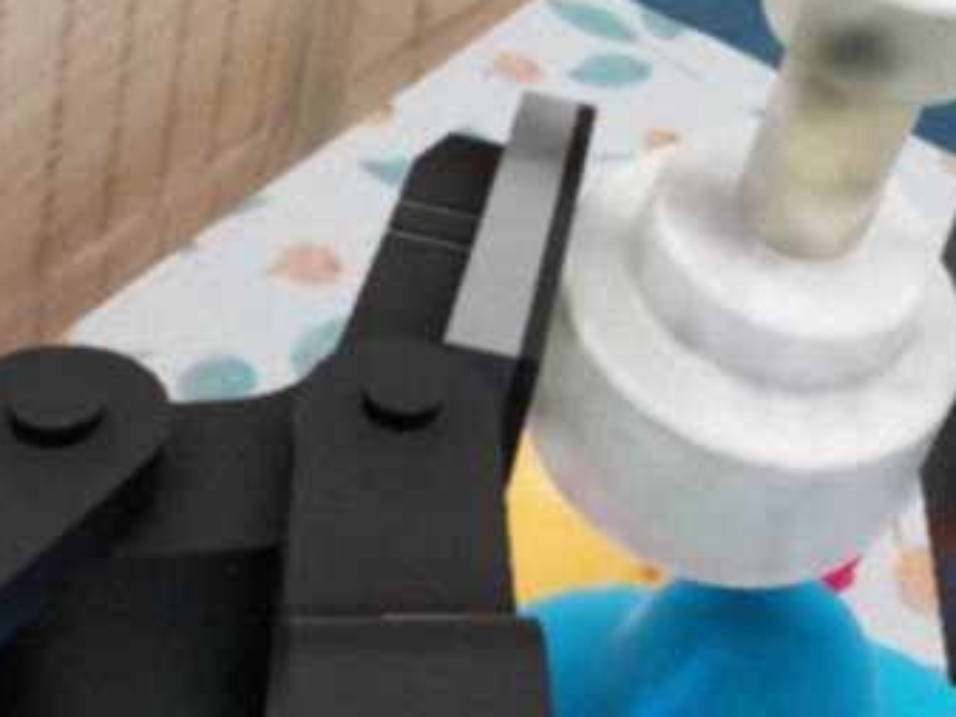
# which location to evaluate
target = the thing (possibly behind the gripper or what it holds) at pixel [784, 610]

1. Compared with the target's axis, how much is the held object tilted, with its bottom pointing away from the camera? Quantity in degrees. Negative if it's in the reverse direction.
7
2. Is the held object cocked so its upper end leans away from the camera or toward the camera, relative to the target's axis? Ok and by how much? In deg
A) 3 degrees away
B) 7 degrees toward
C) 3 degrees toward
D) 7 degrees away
B
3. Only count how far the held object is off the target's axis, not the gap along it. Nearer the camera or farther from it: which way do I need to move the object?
Farther from it.
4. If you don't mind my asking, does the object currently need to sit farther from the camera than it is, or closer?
farther
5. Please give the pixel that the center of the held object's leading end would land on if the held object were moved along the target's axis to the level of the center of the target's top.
x=623, y=659
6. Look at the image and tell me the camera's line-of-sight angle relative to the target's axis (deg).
44 degrees
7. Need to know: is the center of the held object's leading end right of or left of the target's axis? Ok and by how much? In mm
left, 13 mm
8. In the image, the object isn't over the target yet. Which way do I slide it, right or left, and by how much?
Right, 13 mm
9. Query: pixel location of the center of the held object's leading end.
x=719, y=408
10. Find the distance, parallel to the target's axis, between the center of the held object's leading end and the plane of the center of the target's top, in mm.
33 mm
